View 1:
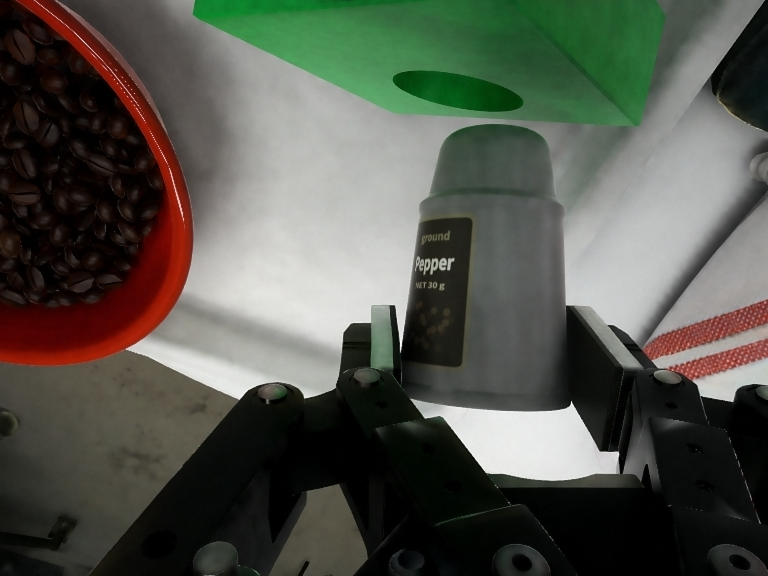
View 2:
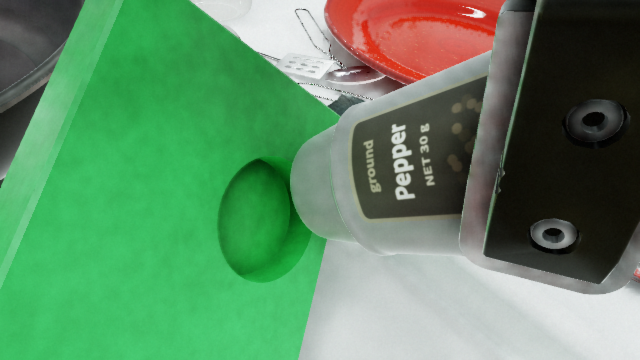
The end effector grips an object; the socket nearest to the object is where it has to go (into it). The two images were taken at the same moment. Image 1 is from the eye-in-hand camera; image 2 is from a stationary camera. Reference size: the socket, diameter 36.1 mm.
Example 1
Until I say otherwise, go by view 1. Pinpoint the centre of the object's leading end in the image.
[495, 135]
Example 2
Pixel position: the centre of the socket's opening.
[457, 92]
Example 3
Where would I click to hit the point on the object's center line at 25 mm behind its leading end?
[490, 226]
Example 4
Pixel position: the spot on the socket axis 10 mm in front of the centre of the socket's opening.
[449, 129]
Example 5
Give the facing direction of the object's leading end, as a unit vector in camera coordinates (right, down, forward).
[0.06, -1.00, 0.04]
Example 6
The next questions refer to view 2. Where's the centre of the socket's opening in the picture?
[271, 219]
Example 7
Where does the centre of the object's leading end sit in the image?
[317, 189]
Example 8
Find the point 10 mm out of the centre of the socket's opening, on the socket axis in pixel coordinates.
[296, 222]
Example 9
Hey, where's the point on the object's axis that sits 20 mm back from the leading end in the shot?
[377, 178]
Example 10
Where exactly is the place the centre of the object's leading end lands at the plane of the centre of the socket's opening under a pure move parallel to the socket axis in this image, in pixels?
[294, 187]
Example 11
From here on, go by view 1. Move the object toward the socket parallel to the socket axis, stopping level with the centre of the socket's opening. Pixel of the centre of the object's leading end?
[502, 99]
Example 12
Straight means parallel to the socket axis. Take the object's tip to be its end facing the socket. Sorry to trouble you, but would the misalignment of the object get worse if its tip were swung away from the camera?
Yes
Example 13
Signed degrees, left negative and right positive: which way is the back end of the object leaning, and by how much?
+9°
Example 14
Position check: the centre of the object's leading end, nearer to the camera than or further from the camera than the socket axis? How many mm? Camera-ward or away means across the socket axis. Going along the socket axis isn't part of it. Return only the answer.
1.3 mm nearer
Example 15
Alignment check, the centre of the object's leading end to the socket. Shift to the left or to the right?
Left
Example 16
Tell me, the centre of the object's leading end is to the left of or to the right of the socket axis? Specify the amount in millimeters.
12.4 mm right
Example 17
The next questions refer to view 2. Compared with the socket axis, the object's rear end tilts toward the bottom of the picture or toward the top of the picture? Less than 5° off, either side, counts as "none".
Up
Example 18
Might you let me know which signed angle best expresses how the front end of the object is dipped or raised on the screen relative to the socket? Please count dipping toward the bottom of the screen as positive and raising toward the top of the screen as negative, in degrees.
+11°
